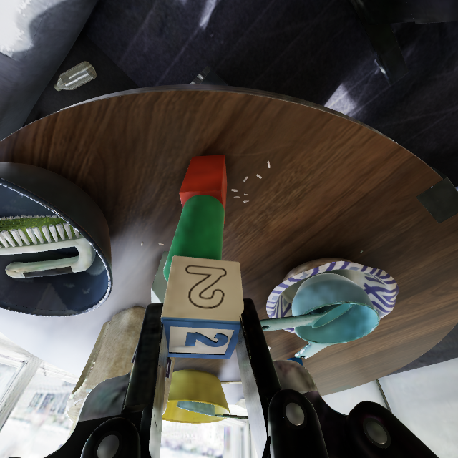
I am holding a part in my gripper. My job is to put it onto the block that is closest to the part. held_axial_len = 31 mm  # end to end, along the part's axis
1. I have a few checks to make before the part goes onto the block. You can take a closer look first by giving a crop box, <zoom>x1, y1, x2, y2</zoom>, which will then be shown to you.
<zoom>120, 220, 280, 380</zoom>
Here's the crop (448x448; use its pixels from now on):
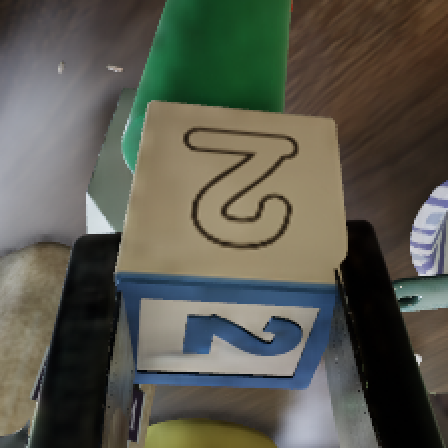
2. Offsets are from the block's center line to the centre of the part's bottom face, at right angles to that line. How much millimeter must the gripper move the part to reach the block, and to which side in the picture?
5.9 mm to the left
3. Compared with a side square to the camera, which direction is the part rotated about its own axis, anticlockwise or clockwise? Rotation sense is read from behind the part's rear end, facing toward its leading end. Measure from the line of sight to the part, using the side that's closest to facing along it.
clockwise
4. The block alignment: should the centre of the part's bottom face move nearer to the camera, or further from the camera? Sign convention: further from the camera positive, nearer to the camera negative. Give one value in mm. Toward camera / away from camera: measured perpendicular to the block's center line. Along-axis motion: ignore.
+3.2
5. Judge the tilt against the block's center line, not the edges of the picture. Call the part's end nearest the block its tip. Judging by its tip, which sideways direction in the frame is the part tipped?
Left
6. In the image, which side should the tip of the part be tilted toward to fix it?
Right
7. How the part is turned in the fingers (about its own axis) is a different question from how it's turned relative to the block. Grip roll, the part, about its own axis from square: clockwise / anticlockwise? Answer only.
clockwise
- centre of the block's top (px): (200, 161)
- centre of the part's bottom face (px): (233, 165)
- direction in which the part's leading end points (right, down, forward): [-0.04, -0.64, 0.77]
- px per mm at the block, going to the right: 5.6
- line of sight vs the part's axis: 52°
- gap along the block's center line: 2.4 mm
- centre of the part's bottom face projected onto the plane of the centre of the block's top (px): (234, 154)
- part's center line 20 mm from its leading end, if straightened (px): (218, 269)
